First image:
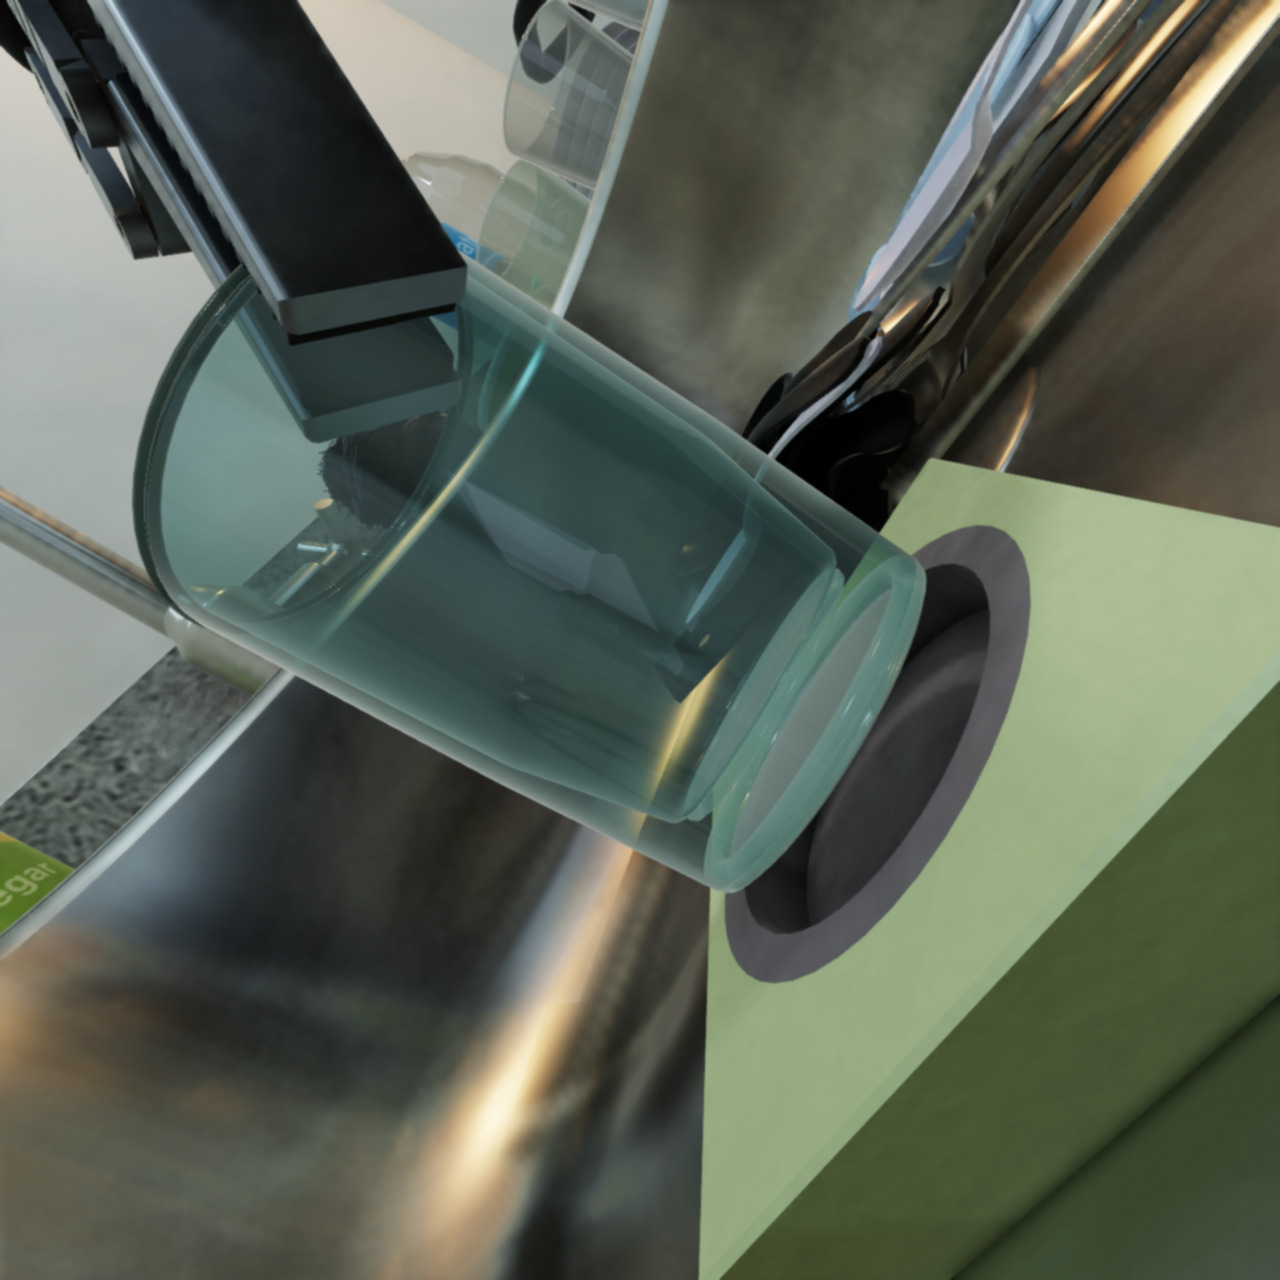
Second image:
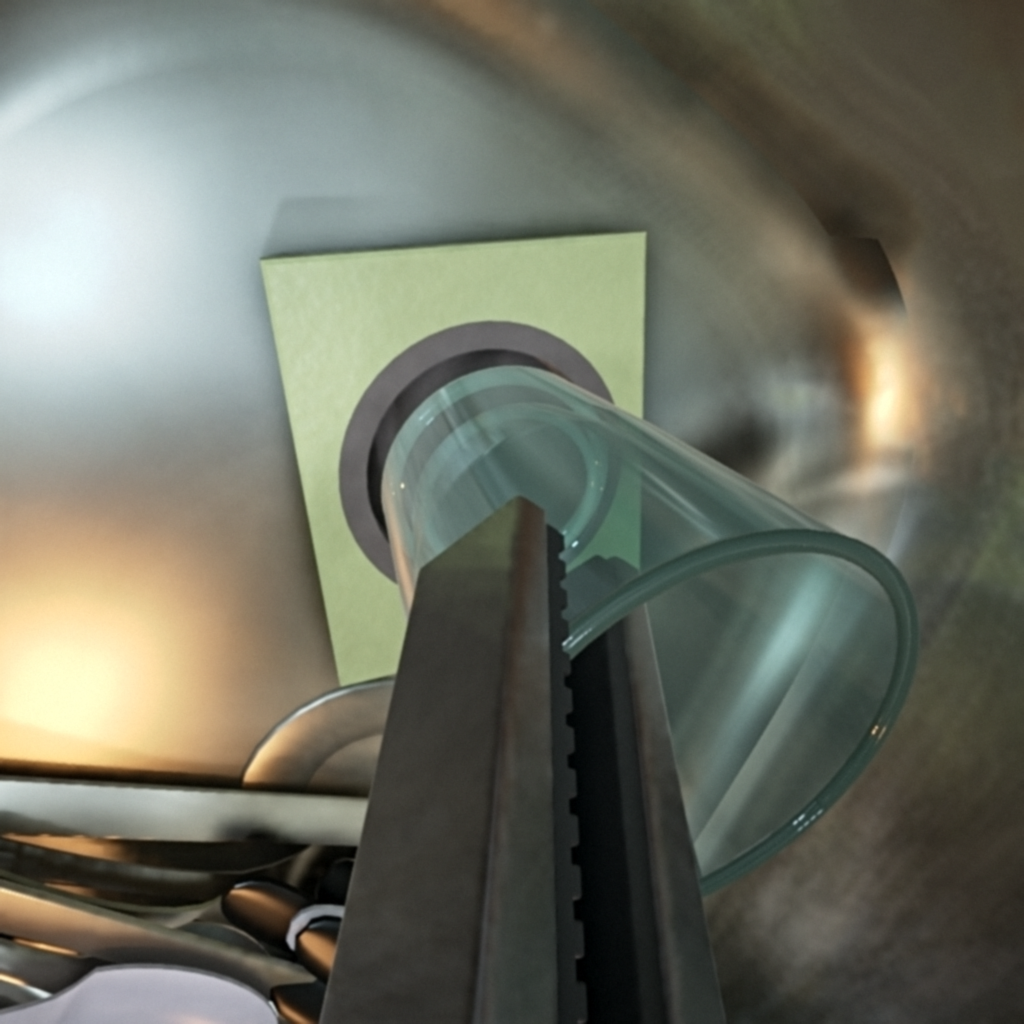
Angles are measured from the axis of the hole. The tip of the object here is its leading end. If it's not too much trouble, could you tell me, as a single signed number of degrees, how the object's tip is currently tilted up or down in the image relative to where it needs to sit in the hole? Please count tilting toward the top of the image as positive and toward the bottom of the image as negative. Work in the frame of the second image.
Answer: +8°
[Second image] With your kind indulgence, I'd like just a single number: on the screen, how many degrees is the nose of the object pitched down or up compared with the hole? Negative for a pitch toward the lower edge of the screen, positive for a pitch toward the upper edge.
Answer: +8°
